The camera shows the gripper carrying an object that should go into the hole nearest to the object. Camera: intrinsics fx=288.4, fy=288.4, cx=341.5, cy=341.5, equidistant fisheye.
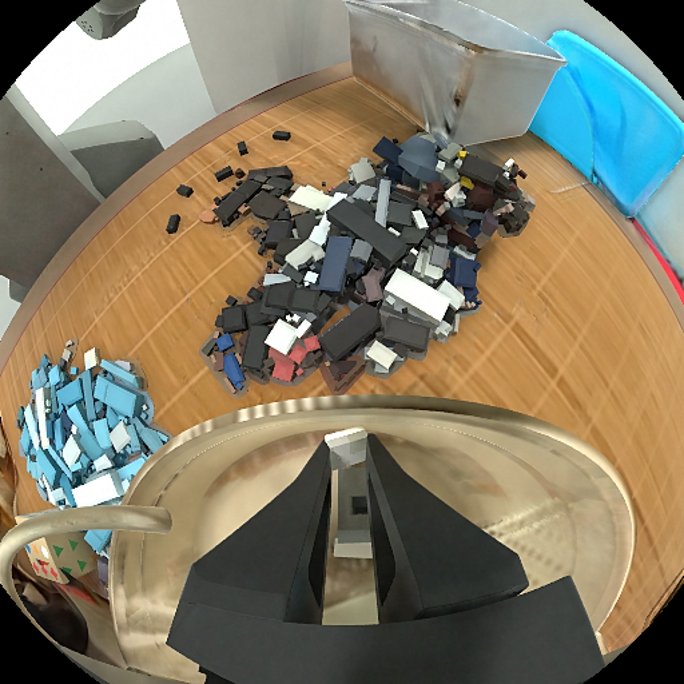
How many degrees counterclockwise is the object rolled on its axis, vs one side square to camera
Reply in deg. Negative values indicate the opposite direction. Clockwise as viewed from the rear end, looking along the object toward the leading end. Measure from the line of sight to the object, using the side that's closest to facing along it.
20
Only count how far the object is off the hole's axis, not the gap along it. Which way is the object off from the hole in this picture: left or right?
left
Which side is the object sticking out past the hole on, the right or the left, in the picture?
left
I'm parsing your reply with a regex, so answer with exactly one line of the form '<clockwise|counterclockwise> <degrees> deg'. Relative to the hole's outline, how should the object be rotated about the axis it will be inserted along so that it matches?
clockwise 20 deg
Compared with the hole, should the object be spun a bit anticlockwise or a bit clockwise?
clockwise
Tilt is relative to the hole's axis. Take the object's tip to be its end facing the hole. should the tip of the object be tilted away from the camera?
no
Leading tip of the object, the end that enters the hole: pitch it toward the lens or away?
Toward the lens
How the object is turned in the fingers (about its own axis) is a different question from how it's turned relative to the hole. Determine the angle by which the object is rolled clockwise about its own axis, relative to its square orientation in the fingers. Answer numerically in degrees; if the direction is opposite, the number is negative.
-20
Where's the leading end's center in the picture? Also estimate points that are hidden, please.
(346, 459)
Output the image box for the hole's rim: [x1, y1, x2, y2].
[351, 495, 394, 513]
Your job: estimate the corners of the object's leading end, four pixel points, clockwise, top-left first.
(326, 459), (361, 448), (367, 460), (331, 471)
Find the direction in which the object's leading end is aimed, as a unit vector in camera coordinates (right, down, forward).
[0.02, 0.85, 0.52]
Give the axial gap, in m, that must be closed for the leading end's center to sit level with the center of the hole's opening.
0.0283 m
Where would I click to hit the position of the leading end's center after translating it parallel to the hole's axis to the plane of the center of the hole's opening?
(346, 500)
